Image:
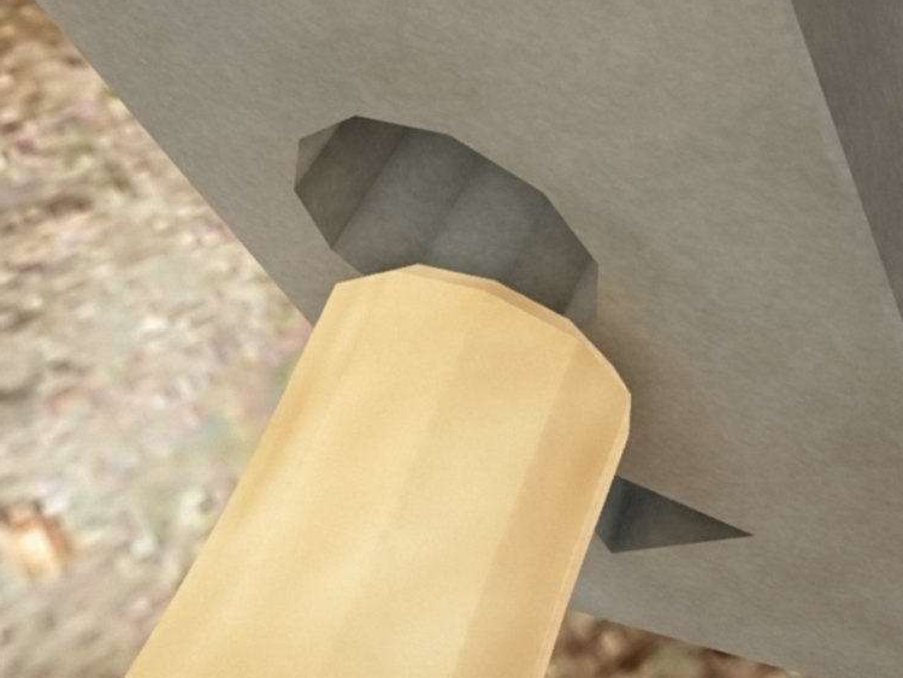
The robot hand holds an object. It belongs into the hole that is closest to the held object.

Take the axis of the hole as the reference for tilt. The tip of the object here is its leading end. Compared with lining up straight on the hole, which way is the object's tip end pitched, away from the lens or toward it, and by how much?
Toward the lens, 2°

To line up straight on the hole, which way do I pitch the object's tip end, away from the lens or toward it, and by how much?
Away from the lens, 2°

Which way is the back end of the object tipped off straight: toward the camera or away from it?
The back end is tipped away from the camera.

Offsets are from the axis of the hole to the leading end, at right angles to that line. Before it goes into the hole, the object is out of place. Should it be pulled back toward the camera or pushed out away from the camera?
Pulled back

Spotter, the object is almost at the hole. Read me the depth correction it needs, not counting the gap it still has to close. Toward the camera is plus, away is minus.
+3.7 mm

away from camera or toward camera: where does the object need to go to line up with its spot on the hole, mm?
toward camera, 3.7 mm

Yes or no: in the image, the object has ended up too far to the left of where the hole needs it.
No

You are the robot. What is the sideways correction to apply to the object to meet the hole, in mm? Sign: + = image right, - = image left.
-9.0 mm

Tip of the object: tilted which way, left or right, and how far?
4° to the left
